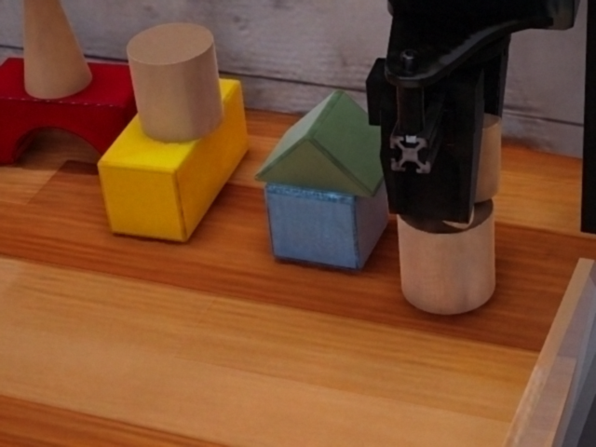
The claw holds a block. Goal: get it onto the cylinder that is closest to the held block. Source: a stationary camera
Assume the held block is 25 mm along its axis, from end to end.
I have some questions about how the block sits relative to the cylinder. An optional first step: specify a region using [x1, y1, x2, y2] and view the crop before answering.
[370, 120, 540, 290]
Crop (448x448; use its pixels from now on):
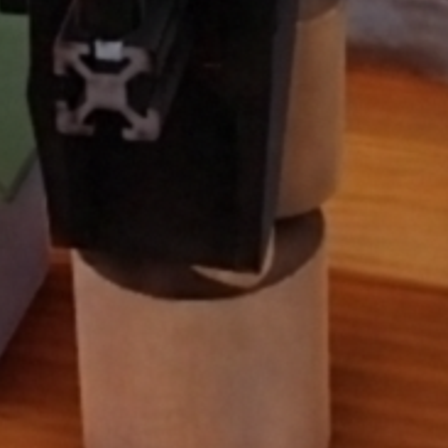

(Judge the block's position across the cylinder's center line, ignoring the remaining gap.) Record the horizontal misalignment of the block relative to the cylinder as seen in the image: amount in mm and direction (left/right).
0.7 mm right

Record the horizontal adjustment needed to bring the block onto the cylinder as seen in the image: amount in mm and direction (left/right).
0.7 mm left

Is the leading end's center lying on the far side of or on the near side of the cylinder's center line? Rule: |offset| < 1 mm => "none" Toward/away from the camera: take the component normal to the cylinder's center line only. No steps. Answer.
none

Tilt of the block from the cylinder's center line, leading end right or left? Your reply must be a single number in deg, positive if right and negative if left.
-1
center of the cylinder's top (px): (197, 225)
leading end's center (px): (203, 208)
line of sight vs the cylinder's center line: 55°
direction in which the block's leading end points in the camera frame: [0.07, 0.82, 0.57]
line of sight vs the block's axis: 56°
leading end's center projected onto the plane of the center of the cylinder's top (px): (204, 226)
